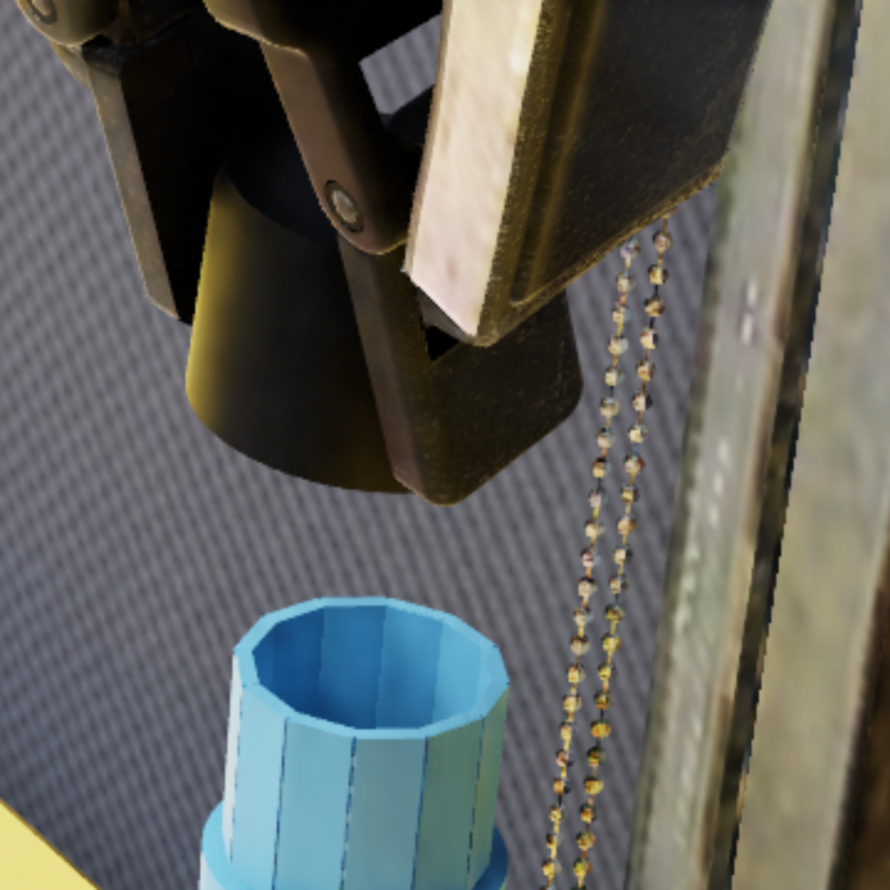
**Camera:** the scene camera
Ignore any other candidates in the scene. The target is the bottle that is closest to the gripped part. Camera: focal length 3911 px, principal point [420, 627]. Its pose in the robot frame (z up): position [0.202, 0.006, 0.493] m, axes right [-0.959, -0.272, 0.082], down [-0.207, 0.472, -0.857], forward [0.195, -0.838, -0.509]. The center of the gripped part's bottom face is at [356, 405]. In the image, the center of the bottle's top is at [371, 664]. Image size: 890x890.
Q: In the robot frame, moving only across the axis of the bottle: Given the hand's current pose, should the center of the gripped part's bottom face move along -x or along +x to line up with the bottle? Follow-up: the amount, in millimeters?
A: -x, 1.8 mm
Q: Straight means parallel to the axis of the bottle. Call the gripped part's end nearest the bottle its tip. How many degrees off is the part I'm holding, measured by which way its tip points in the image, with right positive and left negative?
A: -4°
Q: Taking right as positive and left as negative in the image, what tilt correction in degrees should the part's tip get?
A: 4°
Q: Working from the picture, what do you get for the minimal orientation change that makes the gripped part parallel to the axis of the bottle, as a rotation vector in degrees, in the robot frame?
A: [0, 4, 0]
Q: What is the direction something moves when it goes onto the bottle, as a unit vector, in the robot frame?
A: [0.00, 0.00, -1.00]
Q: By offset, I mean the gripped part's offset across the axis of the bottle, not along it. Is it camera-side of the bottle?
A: Yes.
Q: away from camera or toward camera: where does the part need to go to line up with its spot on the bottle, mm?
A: away from camera, 9.4 mm
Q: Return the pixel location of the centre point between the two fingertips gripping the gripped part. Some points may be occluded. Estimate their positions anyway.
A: [367, 371]
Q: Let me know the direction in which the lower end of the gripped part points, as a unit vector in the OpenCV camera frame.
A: [-0.16, 0.84, 0.52]
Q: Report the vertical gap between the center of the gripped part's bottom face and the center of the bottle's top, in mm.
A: 38.3 mm
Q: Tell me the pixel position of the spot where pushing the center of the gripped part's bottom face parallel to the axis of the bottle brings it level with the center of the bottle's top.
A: [331, 704]
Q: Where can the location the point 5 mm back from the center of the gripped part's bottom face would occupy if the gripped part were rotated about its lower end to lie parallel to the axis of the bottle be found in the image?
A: [359, 364]
